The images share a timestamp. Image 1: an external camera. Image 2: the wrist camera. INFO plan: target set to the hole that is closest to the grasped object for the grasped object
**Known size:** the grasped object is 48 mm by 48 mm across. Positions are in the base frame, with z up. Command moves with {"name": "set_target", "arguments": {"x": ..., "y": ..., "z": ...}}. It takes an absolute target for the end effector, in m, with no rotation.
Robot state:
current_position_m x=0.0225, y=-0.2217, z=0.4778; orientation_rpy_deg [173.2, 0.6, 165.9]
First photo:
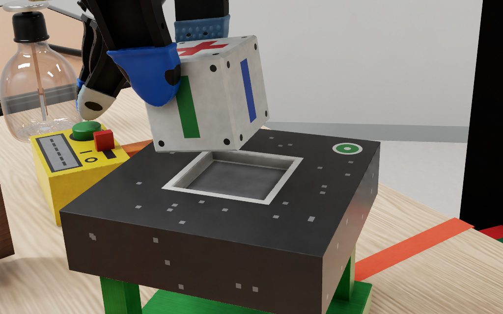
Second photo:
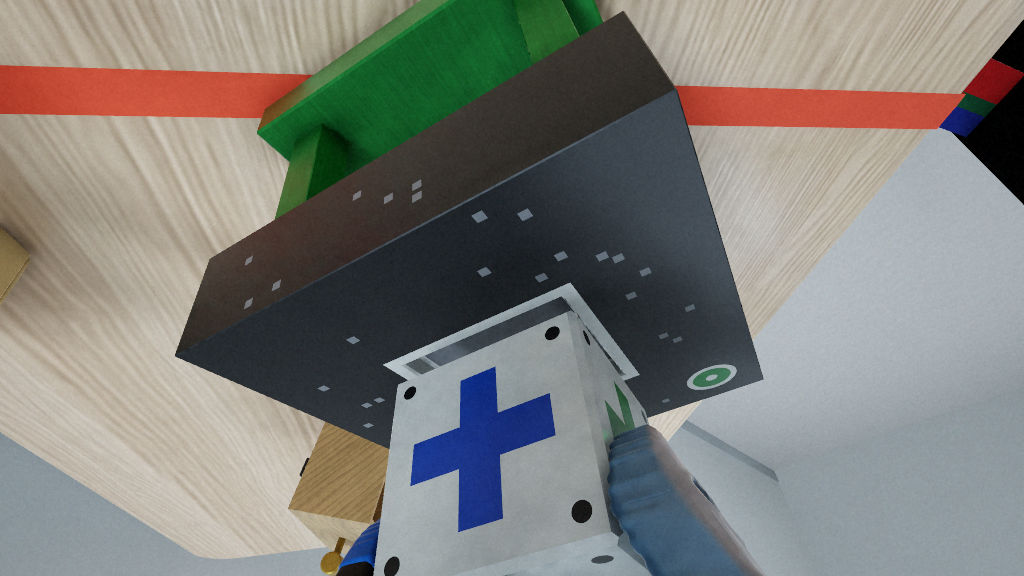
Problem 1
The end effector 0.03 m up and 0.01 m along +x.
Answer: {"name": "set_target", "arguments": {"x": 0.0325, "y": -0.2217, "z": 0.5078}}

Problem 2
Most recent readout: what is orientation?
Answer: [173.2, 0.6, 165.9]

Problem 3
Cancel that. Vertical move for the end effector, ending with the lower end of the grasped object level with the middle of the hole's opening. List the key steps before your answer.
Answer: Now at x=0.0225, y=-0.2217, z=0.4778
Move by x=0.0000, y=0.0000, z=-0.0167
x: 0.0225 + 0.0000 = 0.0225
y: -0.2217 + 0.0000 = -0.2217
z: 0.4778 - 0.0167 = 0.4611
Answer: {"name": "set_target", "arguments": {"x": 0.0225, "y": -0.2217, "z": 0.4611}}
